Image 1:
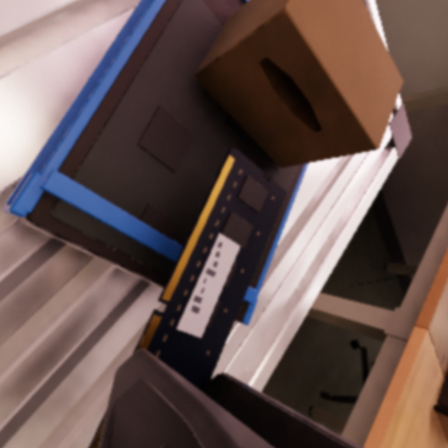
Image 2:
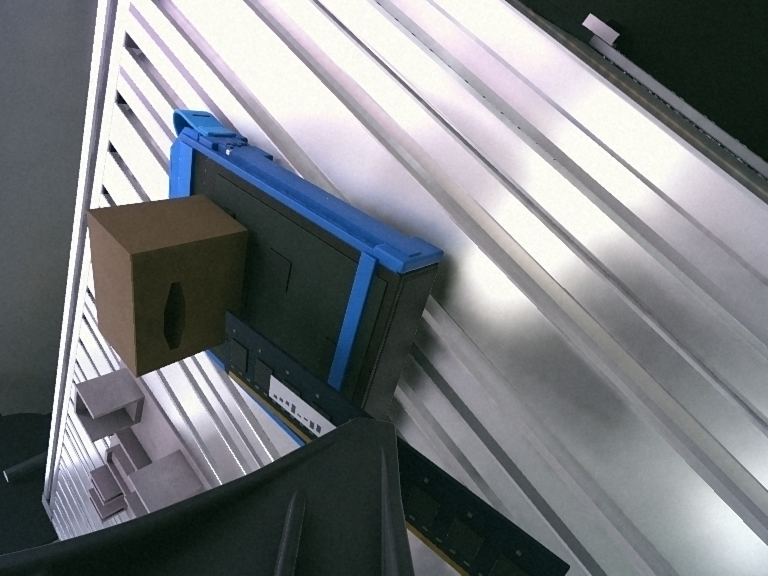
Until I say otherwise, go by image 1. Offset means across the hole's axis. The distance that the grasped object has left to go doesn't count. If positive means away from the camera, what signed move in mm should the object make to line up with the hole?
-7.9 mm

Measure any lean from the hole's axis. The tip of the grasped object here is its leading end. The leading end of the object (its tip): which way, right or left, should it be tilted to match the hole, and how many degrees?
Right, 2°

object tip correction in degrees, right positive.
2

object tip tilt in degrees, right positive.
-2

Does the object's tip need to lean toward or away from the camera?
It needs to lean away from the camera.
